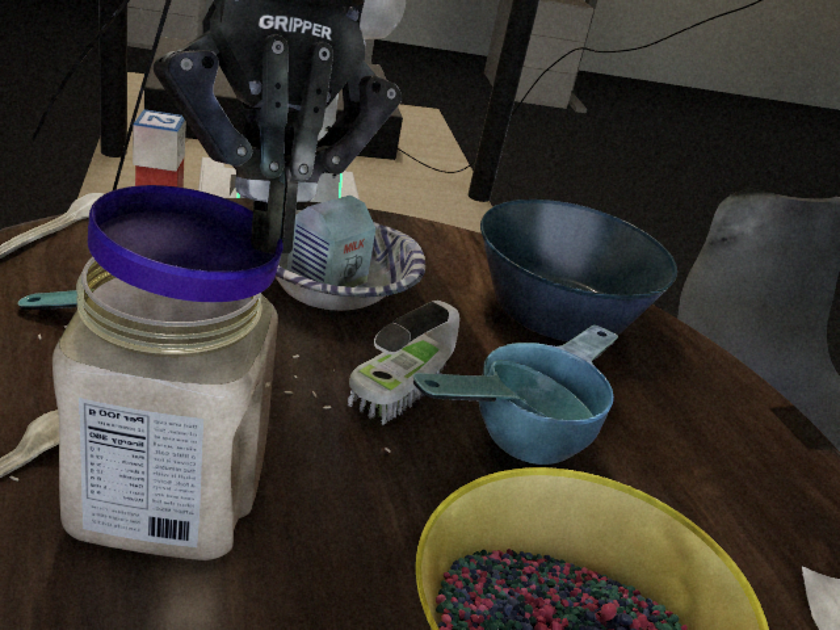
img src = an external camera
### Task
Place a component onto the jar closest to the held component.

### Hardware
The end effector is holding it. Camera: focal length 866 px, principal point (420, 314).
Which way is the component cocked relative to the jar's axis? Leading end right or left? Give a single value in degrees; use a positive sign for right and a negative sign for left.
-7
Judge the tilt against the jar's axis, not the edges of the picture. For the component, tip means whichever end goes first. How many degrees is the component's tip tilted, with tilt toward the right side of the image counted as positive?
-7°
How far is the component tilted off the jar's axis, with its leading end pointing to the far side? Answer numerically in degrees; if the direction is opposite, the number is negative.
-1
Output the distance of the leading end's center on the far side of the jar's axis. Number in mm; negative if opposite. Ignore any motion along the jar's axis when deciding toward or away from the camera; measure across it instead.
7.4
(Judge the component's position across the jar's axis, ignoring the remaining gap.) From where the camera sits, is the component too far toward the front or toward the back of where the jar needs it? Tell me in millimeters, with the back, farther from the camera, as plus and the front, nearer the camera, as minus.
+7.4 mm
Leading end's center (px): (184, 255)
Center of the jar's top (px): (174, 275)
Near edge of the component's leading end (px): (183, 302)
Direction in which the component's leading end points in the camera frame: [-0.28, 0.84, 0.46]
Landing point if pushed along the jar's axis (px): (184, 268)
